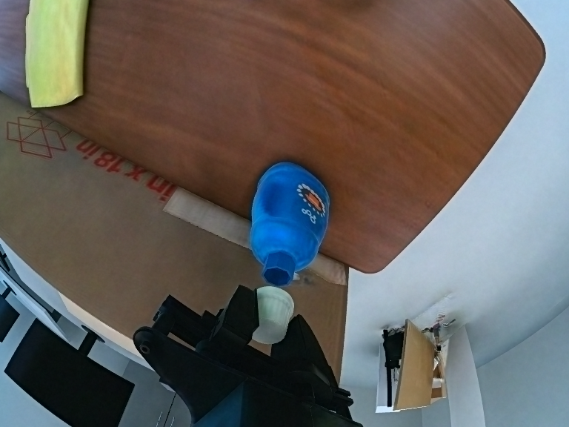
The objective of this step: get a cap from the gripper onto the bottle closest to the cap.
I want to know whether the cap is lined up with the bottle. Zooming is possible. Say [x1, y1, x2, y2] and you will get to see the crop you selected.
[210, 220, 330, 340]
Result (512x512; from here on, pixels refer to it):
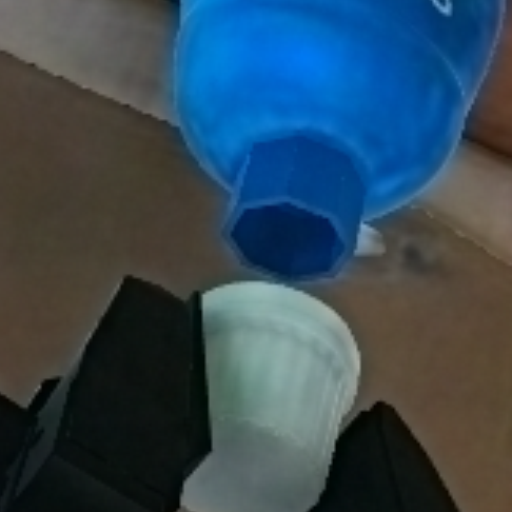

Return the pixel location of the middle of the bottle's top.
(287, 241)

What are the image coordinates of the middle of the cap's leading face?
(265, 352)

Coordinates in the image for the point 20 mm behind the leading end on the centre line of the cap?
(243, 457)

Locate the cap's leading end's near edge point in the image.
(281, 281)

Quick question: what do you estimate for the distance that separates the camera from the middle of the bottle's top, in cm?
16.4 cm

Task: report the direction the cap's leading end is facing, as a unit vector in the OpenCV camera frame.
[0.09, -0.36, 0.93]

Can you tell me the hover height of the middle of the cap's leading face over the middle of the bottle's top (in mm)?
22 mm

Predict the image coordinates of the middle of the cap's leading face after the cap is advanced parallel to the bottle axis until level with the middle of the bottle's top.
(291, 234)

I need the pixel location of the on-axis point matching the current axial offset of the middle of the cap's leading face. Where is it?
(260, 359)

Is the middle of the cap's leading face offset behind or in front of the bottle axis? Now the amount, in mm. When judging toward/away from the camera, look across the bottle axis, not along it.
in front, 2 mm

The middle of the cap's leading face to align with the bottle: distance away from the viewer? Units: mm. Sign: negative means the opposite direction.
2

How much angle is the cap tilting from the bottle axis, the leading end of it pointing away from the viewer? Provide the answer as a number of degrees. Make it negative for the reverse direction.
15

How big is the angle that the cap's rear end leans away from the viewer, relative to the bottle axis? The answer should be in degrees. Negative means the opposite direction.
-15
